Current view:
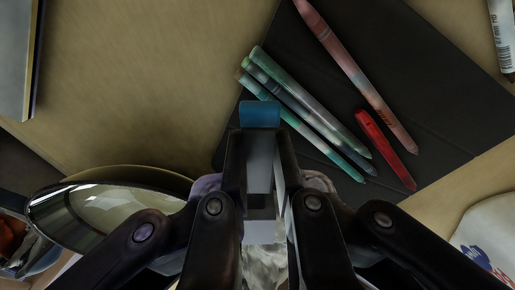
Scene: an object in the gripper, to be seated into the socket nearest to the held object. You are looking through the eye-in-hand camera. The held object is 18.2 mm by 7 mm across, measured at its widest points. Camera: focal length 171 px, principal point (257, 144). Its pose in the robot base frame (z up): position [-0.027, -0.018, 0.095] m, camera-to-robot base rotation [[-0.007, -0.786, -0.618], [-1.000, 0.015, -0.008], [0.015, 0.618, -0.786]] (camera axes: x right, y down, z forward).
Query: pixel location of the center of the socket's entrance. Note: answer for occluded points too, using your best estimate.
(250, 201)
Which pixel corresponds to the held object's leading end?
(258, 190)
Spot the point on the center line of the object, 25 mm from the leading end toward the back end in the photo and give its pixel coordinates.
(259, 169)
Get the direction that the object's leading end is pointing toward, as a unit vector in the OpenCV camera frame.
[0.00, 0.71, 0.71]
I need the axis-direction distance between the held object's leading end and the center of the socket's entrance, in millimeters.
11.9
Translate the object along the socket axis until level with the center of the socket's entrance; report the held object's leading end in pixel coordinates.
(258, 199)
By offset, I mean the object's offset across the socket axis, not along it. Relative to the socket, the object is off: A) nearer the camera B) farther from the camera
B
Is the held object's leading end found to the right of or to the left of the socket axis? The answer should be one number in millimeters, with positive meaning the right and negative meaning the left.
6.6
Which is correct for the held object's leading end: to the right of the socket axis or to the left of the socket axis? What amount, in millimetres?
6.6 mm right
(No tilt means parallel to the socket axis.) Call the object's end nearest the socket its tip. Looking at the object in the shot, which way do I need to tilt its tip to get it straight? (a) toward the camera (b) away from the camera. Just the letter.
a
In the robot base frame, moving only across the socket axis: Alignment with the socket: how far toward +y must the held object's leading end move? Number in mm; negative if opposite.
6.6
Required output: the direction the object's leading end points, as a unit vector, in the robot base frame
[-0.99, 0.01, -0.12]
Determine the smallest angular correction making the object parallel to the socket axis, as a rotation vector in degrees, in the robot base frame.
[0, 7, 0]
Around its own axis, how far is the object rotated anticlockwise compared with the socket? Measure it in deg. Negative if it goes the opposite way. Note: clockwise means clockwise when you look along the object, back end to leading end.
-1
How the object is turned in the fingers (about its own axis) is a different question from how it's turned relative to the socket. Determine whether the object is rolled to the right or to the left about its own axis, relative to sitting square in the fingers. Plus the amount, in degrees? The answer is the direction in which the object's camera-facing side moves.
2° left
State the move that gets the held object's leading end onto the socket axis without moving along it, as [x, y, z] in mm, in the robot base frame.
[0.0, 6.6, 1.8]
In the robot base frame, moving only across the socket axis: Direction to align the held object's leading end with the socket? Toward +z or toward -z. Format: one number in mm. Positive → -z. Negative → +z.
-1.8
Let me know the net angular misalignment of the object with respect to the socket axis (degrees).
7
